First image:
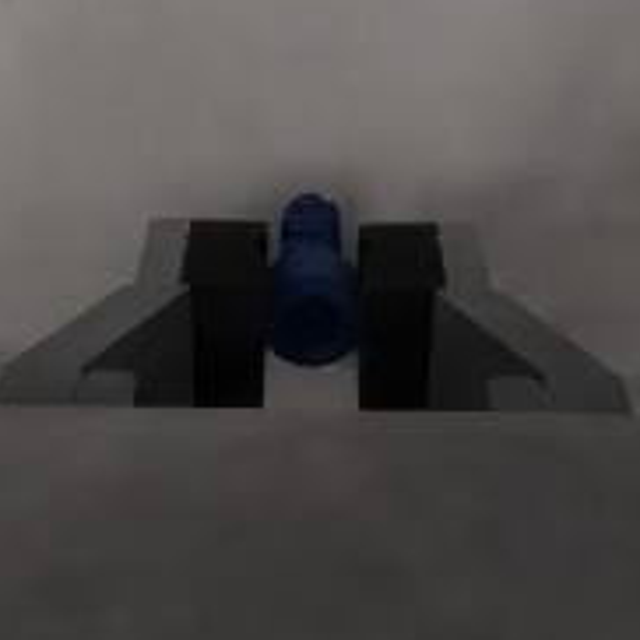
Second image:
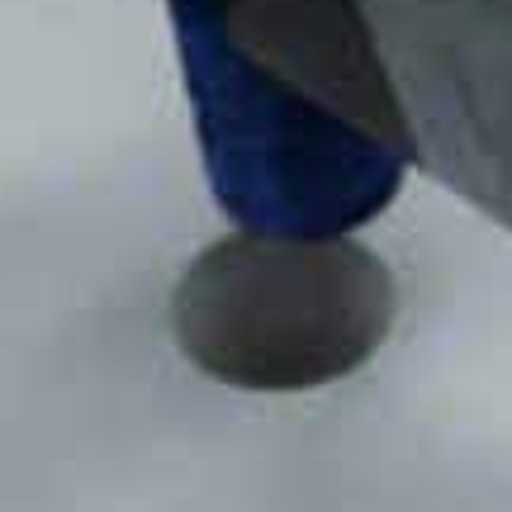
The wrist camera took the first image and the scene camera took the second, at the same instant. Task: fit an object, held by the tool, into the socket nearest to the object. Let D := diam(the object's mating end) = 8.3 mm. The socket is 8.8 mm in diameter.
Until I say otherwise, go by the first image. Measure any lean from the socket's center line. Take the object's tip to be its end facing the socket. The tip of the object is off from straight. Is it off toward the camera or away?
toward

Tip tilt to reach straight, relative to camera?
7° away from the camera.

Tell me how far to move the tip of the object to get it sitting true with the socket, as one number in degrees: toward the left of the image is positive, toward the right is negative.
-4°

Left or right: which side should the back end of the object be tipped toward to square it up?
Left

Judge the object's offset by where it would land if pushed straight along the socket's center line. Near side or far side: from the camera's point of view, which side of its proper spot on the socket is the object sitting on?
Near side

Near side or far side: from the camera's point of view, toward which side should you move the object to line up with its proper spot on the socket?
Far side
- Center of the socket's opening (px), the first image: (312, 223)
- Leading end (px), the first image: (311, 222)
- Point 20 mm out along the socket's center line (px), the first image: (304, 269)
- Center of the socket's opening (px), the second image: (282, 304)
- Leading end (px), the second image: (309, 167)
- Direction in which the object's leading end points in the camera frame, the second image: [0.11, 0.56, 0.82]
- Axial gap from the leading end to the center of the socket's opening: 0.0064 m
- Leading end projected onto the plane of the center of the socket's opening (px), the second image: (321, 274)
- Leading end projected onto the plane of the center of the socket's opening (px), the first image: (313, 209)
